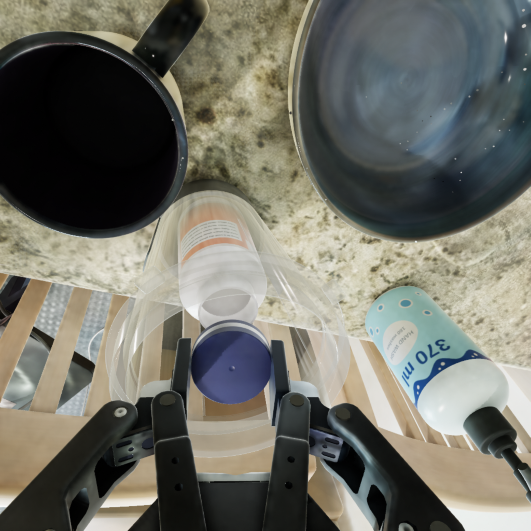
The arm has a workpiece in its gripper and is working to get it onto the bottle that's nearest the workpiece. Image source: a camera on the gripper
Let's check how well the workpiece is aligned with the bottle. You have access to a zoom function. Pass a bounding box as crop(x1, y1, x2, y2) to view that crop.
crop(130, 250, 320, 440)
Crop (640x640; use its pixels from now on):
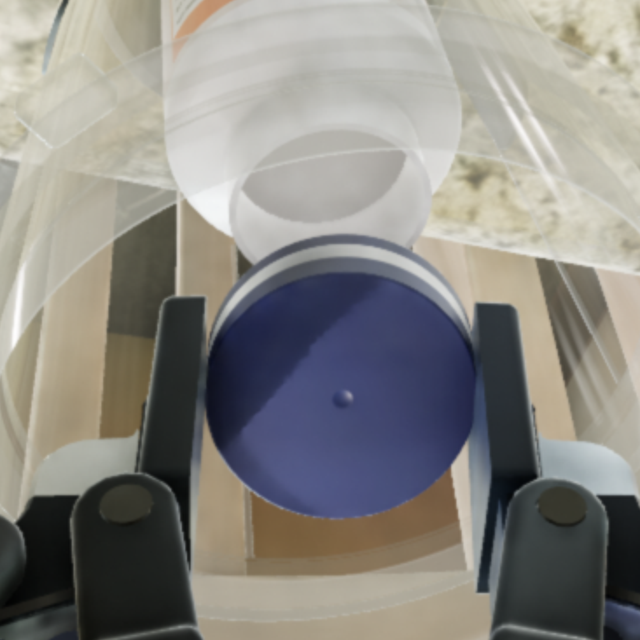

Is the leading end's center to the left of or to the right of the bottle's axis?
Left

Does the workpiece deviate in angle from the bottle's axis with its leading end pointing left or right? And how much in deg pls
Right, 4°

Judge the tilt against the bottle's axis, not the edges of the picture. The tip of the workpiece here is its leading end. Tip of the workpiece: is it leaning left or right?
Right.

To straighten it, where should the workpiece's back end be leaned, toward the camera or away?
It should be leaned away from the camera.

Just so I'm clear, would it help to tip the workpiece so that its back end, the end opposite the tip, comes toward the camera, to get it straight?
No

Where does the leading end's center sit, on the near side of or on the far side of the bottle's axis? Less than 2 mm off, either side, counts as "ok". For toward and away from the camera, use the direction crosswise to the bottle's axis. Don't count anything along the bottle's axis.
Far side
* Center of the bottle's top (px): [331, 207]
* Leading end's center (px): [341, 356]
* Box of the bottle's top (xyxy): [228, 122, 431, 286]
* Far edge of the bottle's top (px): [346, 284]
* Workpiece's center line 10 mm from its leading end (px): [342, 387]
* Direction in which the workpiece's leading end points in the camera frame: [-0.10, -0.23, 0.97]
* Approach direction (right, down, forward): [-0.20, -0.51, 0.84]
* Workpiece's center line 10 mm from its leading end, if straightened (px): [350, 404]
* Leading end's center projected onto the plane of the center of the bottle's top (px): [330, 291]
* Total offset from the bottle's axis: 17 mm
